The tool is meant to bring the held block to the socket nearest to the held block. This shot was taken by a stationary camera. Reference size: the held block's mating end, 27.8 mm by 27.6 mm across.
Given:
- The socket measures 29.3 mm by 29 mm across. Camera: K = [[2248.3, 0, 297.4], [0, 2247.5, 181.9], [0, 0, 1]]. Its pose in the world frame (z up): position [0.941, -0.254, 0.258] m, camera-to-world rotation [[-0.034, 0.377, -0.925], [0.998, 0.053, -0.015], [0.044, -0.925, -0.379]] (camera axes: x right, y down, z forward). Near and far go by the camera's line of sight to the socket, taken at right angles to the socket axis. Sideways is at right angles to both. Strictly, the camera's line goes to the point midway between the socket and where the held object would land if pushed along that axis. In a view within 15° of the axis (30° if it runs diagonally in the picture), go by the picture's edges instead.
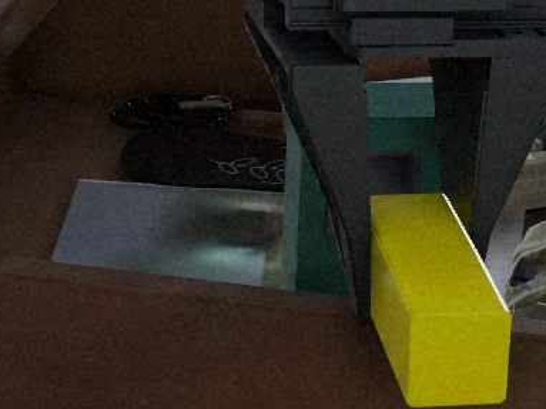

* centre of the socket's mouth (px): (371, 196)
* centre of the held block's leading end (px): (400, 236)
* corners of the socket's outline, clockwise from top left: (330, 155), (417, 154), (412, 235), (326, 237)
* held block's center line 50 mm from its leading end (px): (434, 306)
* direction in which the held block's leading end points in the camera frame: [-0.15, -0.37, 0.92]
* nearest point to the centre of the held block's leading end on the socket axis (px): (413, 290)
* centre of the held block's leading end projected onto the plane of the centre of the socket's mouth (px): (359, 145)
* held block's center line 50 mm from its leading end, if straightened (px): (432, 308)
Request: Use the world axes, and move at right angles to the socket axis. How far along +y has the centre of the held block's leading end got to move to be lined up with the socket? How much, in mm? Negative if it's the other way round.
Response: 5.1
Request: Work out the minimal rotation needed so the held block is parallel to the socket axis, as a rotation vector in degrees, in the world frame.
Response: [0, 1, 0]
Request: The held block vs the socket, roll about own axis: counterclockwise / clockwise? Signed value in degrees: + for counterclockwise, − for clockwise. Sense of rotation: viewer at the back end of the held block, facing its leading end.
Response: 1
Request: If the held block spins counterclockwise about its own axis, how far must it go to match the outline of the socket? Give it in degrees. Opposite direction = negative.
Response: -1
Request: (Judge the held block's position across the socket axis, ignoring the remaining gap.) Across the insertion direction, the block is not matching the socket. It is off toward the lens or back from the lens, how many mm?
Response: Toward the lens, 18.6 mm.
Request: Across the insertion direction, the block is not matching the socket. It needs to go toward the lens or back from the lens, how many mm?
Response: Back from the lens, 18.6 mm.
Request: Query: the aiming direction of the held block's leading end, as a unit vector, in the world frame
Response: [-0.98, -0.18, -0.01]
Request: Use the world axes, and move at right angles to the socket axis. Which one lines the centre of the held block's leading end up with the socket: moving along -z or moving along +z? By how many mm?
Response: -z, 18.1 mm
